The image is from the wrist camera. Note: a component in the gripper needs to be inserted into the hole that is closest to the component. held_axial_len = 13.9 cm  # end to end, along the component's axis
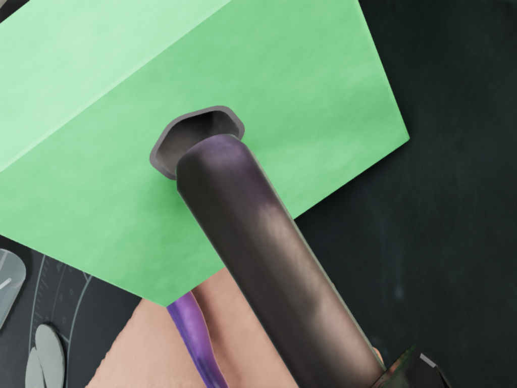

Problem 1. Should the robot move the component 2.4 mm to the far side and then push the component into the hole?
No. Tilt the component's back end 9° to the near side, pivoting on its leading end. Then make that move, and slide it straight in.
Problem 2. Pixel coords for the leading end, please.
(204, 152)
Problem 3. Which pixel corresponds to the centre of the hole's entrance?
(198, 144)
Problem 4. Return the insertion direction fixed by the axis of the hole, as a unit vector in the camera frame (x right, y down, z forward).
[-0.44, -0.73, 0.52]
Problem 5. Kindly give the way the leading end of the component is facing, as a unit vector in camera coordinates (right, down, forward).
[-0.50, -0.78, 0.38]
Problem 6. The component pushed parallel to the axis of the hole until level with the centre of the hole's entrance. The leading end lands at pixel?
(196, 138)
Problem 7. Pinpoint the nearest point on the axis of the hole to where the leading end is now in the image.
(206, 158)
